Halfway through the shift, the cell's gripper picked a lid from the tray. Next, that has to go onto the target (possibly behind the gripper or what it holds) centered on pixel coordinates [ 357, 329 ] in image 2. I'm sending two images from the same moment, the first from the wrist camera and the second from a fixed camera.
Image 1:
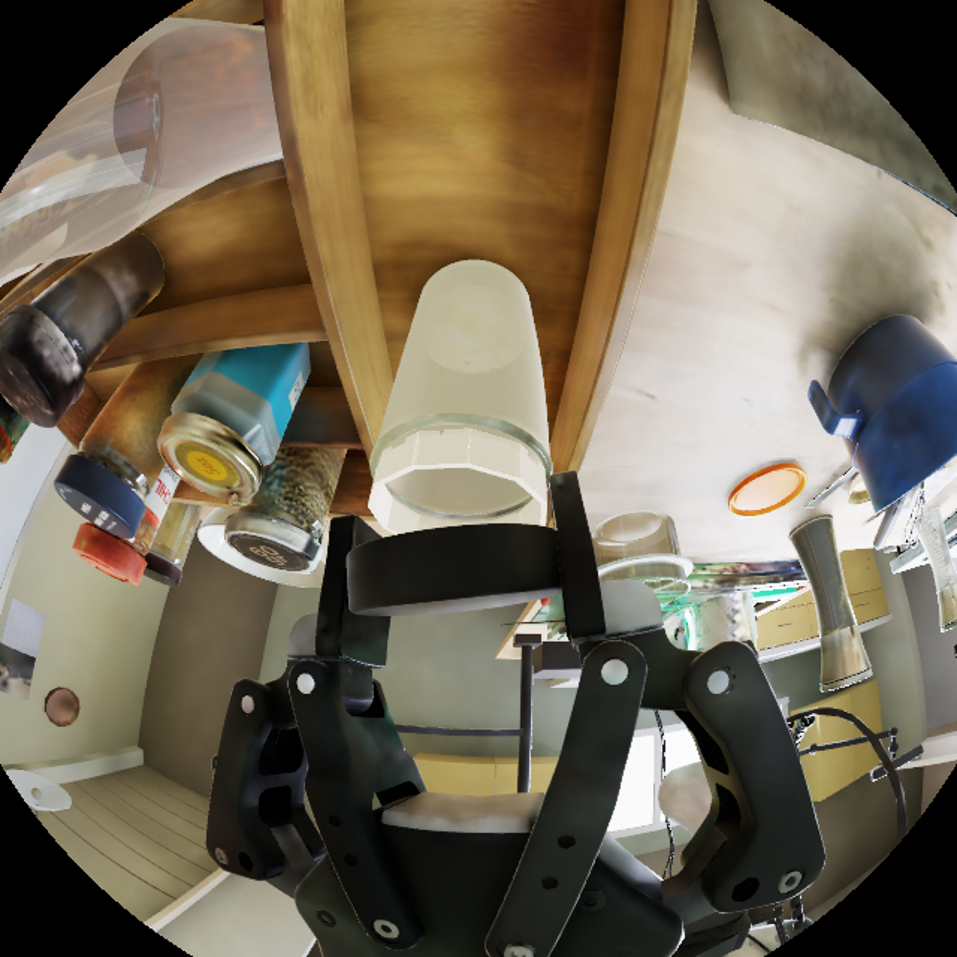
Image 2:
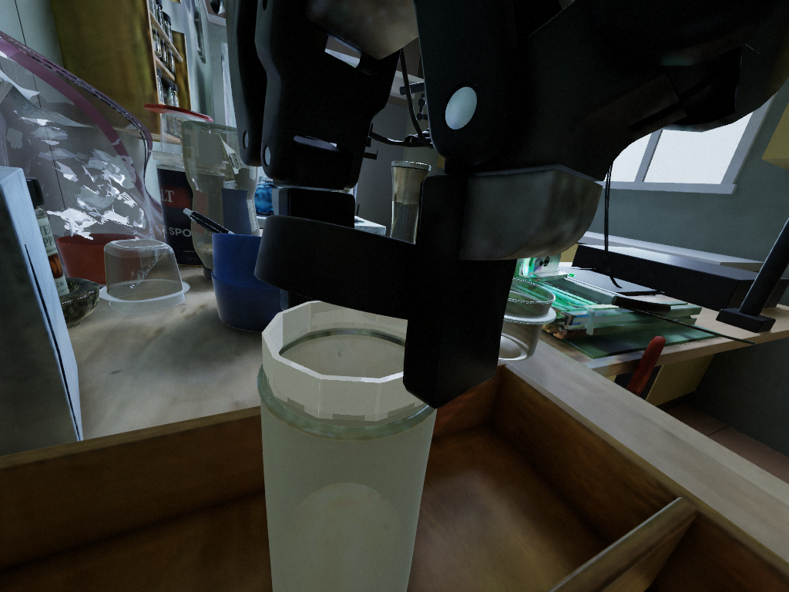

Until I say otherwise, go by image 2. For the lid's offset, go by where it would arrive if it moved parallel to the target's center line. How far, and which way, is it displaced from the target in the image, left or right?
0.9 mm right
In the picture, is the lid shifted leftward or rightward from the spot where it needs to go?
It's shifted rightward.
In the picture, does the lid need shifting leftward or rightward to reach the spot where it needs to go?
It needs shifting leftward.
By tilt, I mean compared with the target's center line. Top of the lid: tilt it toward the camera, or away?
Toward
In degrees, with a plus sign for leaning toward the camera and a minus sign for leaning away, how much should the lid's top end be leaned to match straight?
+13°
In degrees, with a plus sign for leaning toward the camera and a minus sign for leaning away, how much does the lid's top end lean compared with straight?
-13°
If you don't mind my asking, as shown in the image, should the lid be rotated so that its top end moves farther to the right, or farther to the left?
Its top end should move 8° farther to the left.
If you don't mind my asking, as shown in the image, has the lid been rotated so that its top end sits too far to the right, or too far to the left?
Its top end sits 8° too far to the right.
